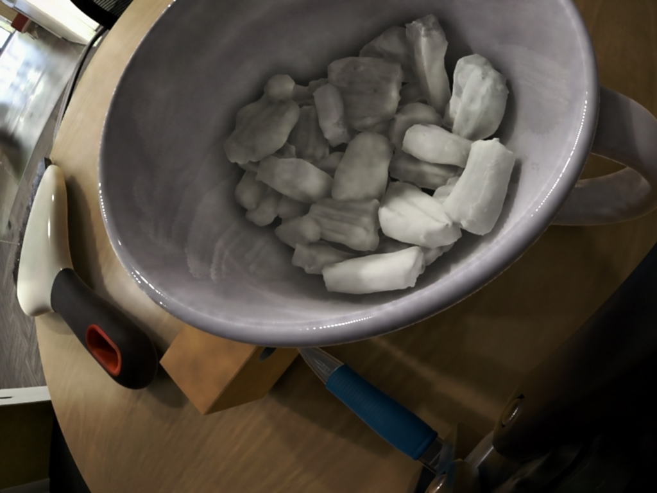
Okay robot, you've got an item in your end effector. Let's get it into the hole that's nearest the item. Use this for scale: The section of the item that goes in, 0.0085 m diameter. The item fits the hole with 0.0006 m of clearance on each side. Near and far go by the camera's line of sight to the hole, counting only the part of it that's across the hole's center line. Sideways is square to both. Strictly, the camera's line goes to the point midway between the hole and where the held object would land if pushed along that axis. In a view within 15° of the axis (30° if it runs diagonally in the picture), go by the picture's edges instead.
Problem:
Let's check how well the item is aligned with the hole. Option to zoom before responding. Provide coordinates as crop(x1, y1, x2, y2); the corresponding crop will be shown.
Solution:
crop(230, 270, 370, 410)
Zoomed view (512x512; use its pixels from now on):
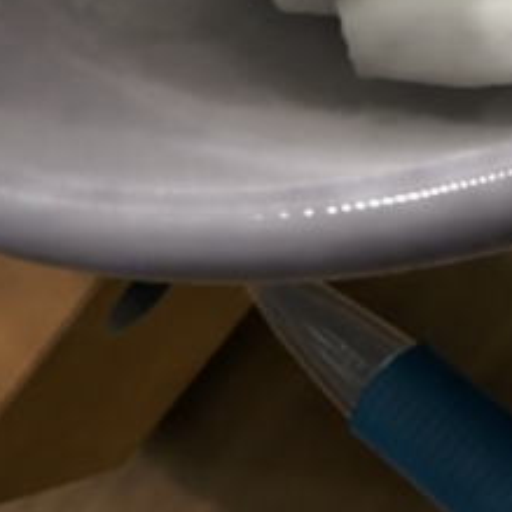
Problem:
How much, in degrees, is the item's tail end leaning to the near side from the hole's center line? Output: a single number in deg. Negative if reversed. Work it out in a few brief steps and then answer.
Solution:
If it were straight, the item would be seen about 76° from end-on
It's seen about 63° from end-on
Its tail end leans 76 - 63 = 13° to the near side, so its leading end points to the far side
Answer: 13
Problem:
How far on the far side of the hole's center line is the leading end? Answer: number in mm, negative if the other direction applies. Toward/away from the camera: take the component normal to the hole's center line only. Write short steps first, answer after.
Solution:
Leading end at (259, 271), hole at (145, 292)
Gap along the axis ≈ 5.5 mm
Pushed straight in, it lands at (217, 235)
Its miss has a component of 14.7 px to the far side
Scale that way ≈ 3.19 px/mm
Offset = 14.7 / 3.19 = 4.6 mm
Answer: 4.6
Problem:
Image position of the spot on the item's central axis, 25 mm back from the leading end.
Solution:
(453, 443)
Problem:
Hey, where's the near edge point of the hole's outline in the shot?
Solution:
(131, 282)
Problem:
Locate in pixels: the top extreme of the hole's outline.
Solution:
(181, 253)
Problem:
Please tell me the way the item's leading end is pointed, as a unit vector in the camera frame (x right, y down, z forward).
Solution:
[-0.70, -0.45, 0.55]
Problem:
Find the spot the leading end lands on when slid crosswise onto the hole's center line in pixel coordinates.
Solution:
(188, 331)
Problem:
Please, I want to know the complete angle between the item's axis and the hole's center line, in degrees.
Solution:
13°
